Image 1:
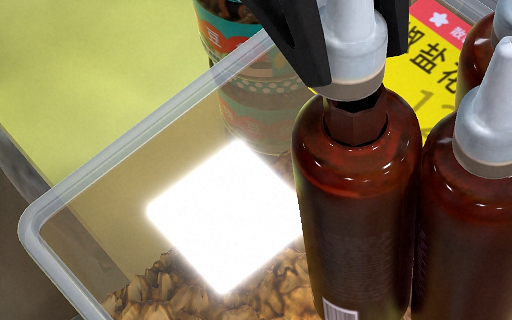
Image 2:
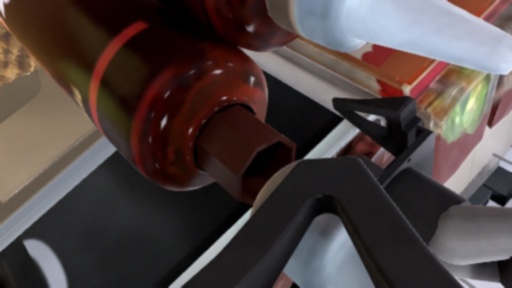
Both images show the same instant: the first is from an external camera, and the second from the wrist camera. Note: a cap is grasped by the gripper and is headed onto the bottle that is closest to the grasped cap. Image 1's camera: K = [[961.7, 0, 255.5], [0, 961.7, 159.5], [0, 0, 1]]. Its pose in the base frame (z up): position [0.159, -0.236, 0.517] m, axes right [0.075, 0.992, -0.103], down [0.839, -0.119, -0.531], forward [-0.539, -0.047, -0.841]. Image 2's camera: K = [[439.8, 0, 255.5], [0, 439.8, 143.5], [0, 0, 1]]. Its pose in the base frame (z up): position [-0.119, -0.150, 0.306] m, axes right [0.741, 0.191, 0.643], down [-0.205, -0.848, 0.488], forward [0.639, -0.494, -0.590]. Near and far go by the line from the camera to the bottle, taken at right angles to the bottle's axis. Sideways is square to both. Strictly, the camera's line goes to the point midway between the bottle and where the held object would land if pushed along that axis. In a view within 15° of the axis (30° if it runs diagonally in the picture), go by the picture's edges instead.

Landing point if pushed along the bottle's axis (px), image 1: (344, 91)
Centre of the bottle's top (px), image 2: (267, 172)
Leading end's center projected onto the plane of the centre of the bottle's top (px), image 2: (264, 182)
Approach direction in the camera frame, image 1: [0.10, 0.53, 0.84]
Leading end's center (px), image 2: (291, 205)
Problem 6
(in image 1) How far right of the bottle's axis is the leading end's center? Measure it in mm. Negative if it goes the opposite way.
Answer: -4
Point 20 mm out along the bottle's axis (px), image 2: (320, 214)
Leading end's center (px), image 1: (343, 72)
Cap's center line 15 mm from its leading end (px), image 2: (331, 238)
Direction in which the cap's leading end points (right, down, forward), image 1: [0.01, 0.63, 0.77]
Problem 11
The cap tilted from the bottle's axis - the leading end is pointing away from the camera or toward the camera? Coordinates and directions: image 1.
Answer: Toward
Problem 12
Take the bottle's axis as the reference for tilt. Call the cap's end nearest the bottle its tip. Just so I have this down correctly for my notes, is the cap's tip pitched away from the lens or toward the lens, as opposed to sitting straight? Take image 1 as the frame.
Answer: Toward
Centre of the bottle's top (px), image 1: (354, 90)
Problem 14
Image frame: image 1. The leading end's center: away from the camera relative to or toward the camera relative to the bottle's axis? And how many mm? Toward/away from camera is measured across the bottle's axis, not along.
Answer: 0 mm
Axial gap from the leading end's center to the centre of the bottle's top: 11 mm
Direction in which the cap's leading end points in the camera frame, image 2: [-0.57, -0.42, 0.71]
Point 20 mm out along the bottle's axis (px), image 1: (353, 55)
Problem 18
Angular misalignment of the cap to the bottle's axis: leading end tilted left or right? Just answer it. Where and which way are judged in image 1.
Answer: Left
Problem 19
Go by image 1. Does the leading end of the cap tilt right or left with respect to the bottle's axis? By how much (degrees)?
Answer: 5° left
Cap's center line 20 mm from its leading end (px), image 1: (347, 29)
